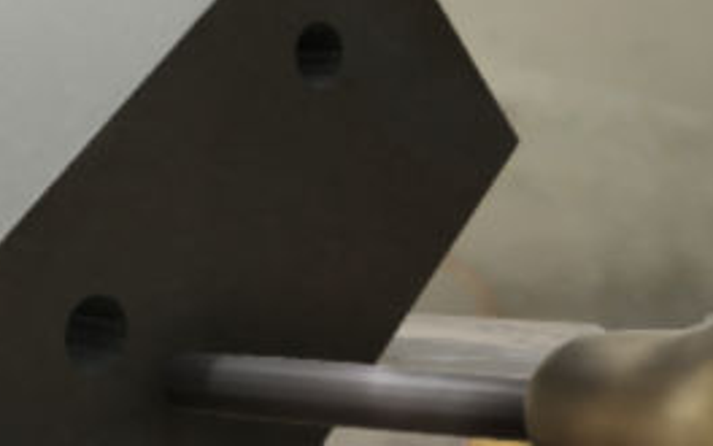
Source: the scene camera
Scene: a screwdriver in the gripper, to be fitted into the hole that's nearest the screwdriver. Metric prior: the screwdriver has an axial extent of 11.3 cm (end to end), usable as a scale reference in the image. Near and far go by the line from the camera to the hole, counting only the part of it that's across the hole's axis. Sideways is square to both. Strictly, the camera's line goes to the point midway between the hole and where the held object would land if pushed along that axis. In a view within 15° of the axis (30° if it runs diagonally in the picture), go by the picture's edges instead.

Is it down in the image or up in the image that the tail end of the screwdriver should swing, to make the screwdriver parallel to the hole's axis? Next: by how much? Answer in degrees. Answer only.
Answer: down, 6°
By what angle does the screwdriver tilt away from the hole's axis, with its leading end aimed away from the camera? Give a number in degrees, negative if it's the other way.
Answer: -3
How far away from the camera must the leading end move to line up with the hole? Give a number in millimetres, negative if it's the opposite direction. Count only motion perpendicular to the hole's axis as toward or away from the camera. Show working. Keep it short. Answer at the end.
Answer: Leading end at (174, 380), hole at (96, 333)
Gap along the axis ≈ 0.8 mm
Pushed straight in, it lands at (168, 379)
Its miss has a component of 79.5 px farther from the camera
Scale that way ≈ 9.17 px/mm
Offset = 79.5 / 9.17 = 8.7 mm
Final answer: -8.7
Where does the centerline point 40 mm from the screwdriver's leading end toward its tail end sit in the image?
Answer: (587, 414)
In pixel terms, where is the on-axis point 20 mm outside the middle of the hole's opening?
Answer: (261, 369)
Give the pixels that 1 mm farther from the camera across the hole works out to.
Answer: 9.5
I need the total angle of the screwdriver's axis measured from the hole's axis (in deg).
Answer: 6°
